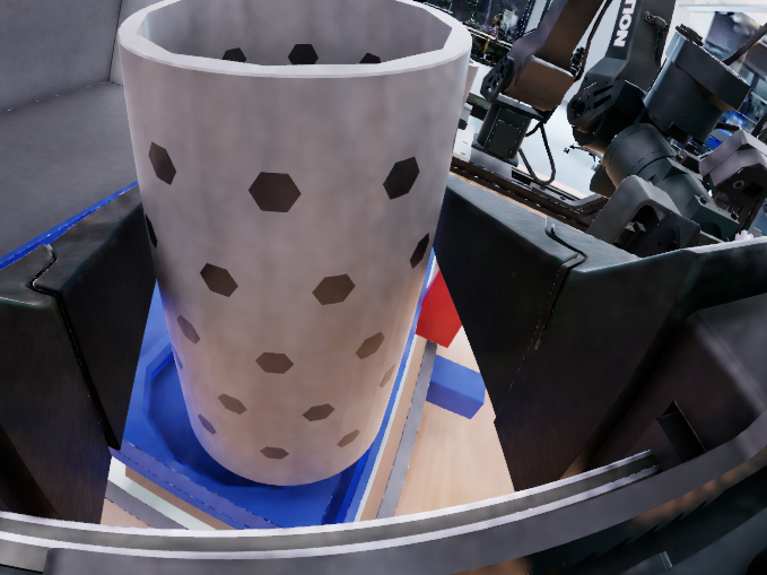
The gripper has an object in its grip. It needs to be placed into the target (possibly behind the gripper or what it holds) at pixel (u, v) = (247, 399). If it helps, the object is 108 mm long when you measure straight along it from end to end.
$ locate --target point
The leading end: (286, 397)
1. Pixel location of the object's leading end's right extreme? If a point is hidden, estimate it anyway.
(382, 420)

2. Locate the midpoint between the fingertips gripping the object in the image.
(287, 195)

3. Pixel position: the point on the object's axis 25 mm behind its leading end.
(287, 345)

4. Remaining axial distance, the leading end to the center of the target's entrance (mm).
13.5 mm

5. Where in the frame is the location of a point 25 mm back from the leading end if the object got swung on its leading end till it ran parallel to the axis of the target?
(311, 340)

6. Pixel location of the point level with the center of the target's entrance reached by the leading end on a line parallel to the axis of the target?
(274, 422)

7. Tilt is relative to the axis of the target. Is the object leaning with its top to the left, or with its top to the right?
Top to the left

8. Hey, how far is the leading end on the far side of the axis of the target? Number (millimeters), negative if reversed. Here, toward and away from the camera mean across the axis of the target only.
-4.4

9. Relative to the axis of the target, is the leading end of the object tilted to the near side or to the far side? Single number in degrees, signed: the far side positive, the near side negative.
10

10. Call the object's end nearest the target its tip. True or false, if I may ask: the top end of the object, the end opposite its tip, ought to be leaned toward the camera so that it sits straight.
False
